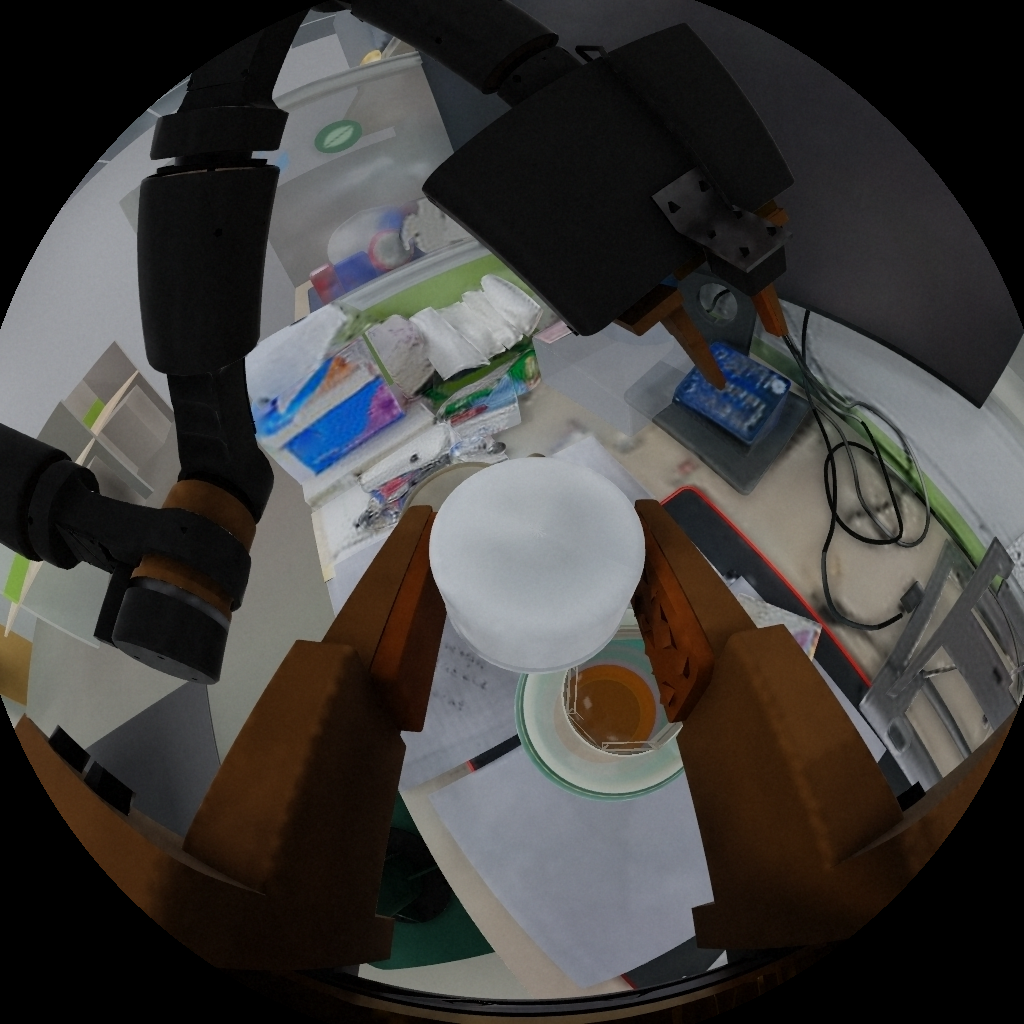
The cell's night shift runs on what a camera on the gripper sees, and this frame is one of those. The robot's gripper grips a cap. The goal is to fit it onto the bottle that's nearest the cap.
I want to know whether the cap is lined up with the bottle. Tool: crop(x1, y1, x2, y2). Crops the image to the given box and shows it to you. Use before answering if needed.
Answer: crop(340, 340, 790, 790)
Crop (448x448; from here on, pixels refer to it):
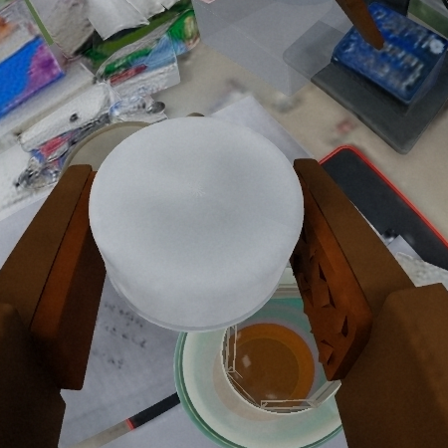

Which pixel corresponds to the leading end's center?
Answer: (195, 244)

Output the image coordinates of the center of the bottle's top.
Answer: (291, 345)

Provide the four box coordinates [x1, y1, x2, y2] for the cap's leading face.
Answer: [105, 171, 286, 333]

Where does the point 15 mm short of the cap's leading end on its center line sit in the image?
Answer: (196, 193)

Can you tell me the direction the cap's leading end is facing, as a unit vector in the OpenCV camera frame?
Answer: [0.05, 0.61, 0.79]

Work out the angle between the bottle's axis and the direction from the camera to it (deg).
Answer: 8°

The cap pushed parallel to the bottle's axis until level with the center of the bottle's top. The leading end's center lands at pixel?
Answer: (204, 265)

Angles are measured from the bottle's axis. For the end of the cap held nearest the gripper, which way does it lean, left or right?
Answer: right

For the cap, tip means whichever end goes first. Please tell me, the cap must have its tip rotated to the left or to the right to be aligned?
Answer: To the right.

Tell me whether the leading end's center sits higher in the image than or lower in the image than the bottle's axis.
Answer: Higher

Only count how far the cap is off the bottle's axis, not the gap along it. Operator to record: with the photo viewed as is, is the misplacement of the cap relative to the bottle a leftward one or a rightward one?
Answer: Leftward

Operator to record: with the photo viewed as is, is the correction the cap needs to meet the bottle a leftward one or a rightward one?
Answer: Rightward

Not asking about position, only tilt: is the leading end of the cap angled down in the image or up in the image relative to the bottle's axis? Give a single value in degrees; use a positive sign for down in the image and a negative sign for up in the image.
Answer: 4

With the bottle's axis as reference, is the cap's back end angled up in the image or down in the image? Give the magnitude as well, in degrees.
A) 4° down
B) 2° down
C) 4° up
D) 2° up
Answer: C
